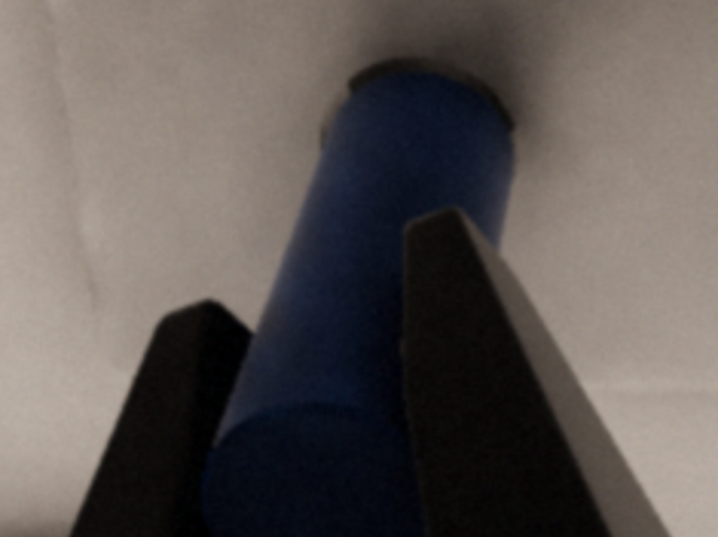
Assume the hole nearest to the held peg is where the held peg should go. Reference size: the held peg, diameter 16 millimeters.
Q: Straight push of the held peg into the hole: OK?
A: Yes. It's lined up and straight, so guide it straight in.
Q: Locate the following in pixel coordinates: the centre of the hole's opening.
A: [418, 147]
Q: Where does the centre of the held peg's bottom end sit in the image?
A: [420, 154]
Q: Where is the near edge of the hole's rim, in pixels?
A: [443, 61]
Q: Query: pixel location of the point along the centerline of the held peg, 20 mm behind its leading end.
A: [387, 275]
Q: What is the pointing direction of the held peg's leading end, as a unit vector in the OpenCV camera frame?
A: [0.14, -0.41, 0.90]
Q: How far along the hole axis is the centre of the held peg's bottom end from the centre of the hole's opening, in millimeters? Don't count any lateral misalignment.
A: 1.2 mm
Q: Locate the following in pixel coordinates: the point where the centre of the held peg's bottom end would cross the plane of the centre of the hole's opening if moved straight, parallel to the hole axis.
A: [422, 147]
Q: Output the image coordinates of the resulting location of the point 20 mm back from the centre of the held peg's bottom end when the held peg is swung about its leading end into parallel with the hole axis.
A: [386, 276]
